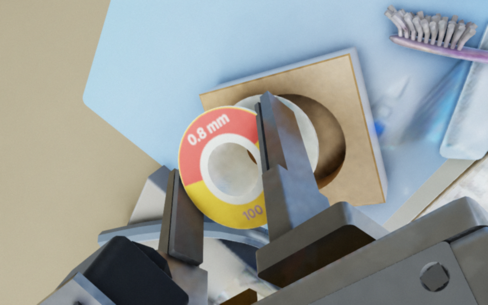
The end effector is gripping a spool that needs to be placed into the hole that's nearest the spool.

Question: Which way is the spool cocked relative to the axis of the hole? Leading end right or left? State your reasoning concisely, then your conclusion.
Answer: Leading end at (266, 147)
30 mm back along its center line: (240, 164)
If it were straight, that would be at (244, 172)
The difference has a component of 4.2 px left
At about 2.32 px/mm, that's 4.2 / 2.32 = 1.8 mm
Its rear end leans asin(1.8 / 30) = 3° that way, so its leading end points right
So: right

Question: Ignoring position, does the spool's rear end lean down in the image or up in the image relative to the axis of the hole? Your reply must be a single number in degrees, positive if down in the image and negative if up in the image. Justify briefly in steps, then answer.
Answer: Leading end at (266, 147)
30 mm back along its center line: (240, 164)
If it were straight, that would be at (244, 172)
The difference has a component of 7.3 px up in the image
At about 2.23 px/mm, that's 7.3 / 2.23 = 3.3 mm
Its rear end leans asin(3.3 / 30) = 6° that way, so its leading end points down in the image
So: -6
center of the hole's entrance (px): (291, 145)
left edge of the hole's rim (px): (242, 139)
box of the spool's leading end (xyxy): [219, 94, 318, 197]
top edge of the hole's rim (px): (294, 93)
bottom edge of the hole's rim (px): (289, 193)
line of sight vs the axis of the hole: 25 degrees
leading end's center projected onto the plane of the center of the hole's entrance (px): (270, 142)
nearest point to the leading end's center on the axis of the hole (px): (288, 150)
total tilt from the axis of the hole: 7 degrees
